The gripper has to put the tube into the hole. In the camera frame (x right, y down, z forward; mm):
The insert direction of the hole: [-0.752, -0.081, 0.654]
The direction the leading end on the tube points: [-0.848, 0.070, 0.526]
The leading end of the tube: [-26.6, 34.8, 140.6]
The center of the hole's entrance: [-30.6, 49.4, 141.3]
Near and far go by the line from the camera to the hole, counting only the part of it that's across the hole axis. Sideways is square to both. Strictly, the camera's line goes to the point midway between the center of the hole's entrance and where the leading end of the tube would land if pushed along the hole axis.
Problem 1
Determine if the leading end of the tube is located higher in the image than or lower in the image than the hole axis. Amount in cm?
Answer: Higher, 1.39 cm
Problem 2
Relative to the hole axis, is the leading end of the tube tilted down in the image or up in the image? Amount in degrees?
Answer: Down, 12°
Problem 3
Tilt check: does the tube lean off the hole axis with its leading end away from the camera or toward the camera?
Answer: Toward
